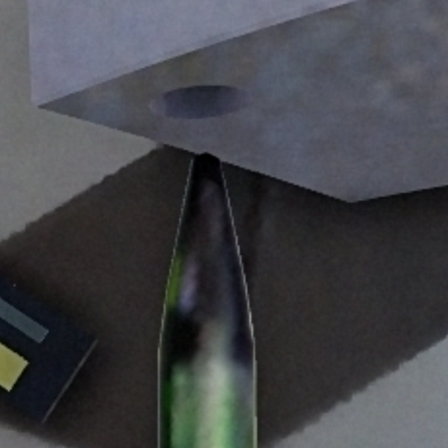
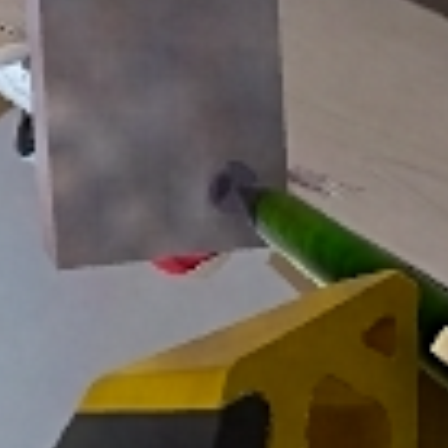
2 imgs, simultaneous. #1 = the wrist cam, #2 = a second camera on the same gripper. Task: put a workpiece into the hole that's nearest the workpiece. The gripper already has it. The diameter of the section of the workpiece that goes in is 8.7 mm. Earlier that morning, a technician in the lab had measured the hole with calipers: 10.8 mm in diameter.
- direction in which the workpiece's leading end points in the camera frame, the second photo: [-0.36, -0.16, 0.92]
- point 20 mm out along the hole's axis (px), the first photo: (216, 289)
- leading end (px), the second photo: (241, 189)
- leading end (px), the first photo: (205, 151)
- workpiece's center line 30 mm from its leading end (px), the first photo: (207, 439)
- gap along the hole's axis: 5.3 mm
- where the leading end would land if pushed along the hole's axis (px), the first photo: (201, 103)
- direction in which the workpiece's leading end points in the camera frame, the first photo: [0.00, -0.99, 0.10]
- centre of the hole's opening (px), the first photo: (200, 102)
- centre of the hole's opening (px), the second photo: (233, 188)
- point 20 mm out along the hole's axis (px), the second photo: (266, 198)
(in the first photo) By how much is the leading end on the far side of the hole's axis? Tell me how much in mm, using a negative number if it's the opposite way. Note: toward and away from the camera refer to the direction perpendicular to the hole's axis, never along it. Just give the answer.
+0.3
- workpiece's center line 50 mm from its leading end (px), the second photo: (345, 264)
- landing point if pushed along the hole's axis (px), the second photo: (233, 186)
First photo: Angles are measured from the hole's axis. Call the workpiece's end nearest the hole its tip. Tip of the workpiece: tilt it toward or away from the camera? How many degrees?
Toward, 6°
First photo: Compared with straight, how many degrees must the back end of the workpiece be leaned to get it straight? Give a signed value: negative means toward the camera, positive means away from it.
+6°
